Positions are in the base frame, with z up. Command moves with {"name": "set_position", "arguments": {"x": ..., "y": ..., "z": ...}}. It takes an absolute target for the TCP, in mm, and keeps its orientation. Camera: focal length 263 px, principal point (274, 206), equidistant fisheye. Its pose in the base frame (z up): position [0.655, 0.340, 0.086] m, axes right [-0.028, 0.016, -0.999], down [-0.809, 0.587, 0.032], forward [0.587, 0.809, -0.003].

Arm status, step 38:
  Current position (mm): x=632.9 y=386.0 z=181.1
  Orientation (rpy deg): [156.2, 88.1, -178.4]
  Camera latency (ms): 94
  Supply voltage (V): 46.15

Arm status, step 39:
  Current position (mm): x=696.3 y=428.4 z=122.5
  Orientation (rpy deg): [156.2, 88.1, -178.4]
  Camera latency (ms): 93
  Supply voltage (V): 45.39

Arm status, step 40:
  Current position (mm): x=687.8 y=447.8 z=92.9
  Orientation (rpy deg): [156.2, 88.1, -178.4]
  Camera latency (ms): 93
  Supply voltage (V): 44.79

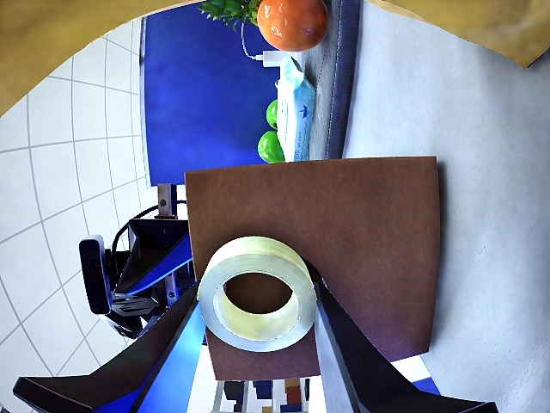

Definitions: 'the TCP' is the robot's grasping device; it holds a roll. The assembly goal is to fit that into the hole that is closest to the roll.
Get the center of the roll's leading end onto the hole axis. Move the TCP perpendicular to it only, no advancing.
{"name": "set_position", "arguments": {"x": 680.1, "y": 454.0, "z": 85.7}}
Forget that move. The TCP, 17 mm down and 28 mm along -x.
{"name": "set_position", "arguments": {"x": 659.8, "y": 447.8, "z": 75.9}}
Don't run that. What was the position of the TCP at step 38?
x=632.9 y=386.0 z=181.1
